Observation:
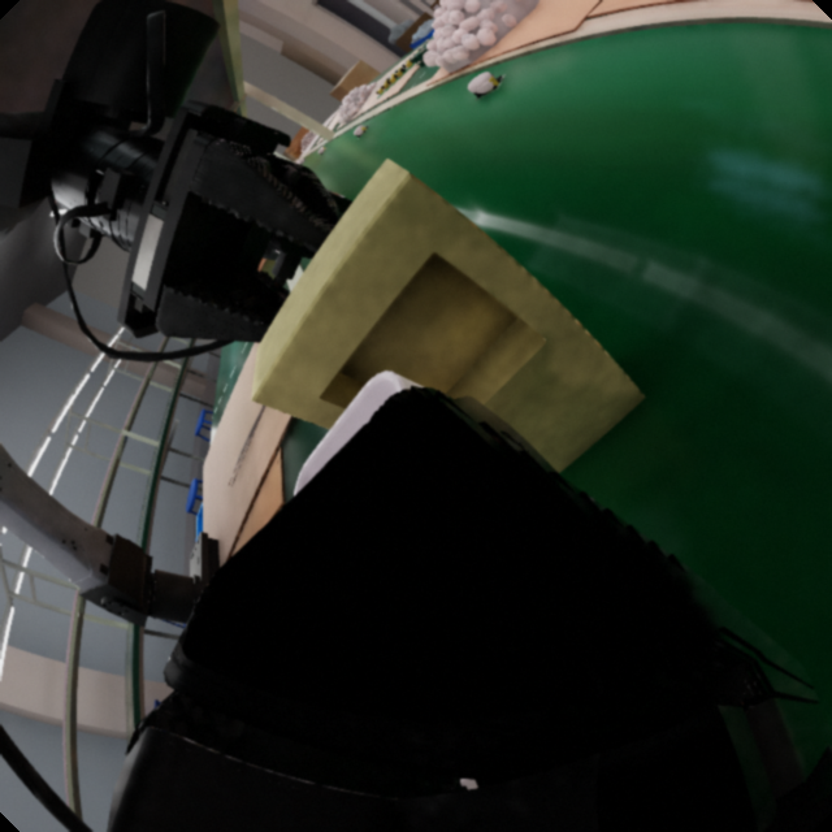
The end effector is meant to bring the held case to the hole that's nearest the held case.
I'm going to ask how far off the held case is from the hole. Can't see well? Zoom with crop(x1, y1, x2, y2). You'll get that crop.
crop(110, 150, 590, 630)
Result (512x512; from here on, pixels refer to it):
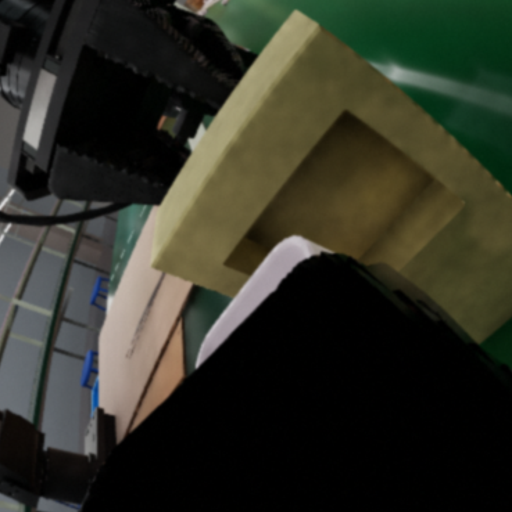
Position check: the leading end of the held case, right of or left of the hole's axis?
left
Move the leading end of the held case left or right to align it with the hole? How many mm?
16 mm right
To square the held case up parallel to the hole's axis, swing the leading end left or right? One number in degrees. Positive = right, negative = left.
0
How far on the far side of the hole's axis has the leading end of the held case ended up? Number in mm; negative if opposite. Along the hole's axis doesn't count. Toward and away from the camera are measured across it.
11
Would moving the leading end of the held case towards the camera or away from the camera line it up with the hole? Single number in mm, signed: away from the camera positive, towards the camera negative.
-11
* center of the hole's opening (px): (350, 231)
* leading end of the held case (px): (312, 319)
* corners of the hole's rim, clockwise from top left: (345, 108), (466, 204), (352, 316), (222, 264)
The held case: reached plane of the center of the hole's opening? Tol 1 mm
no
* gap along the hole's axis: 13 mm
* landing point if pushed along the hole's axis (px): (302, 283)
